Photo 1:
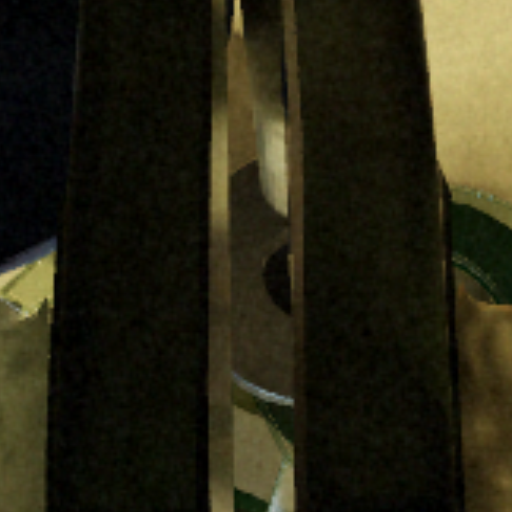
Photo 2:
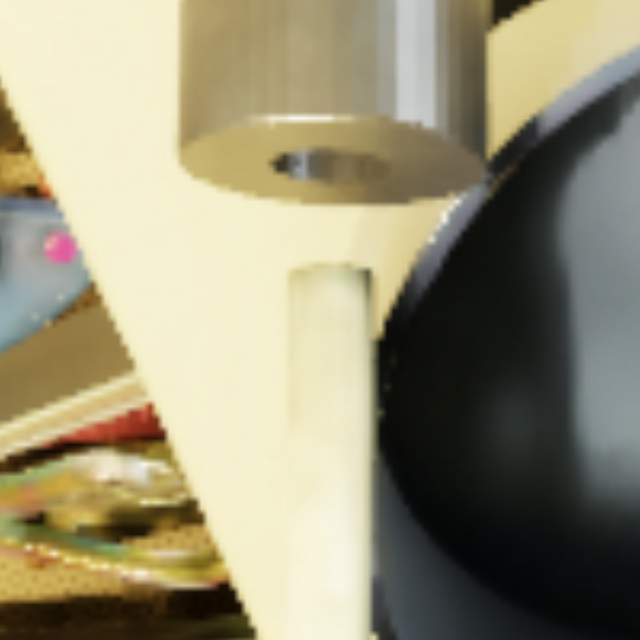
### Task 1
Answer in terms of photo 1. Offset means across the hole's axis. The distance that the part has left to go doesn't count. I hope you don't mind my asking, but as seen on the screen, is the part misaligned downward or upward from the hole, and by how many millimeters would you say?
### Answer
Upward, 8.3 mm
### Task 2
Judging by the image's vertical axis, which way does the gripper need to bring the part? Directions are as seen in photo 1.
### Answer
Down
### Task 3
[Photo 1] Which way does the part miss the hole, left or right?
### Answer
left
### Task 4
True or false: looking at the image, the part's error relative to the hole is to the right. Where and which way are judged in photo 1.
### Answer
False
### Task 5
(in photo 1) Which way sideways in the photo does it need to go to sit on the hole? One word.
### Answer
right
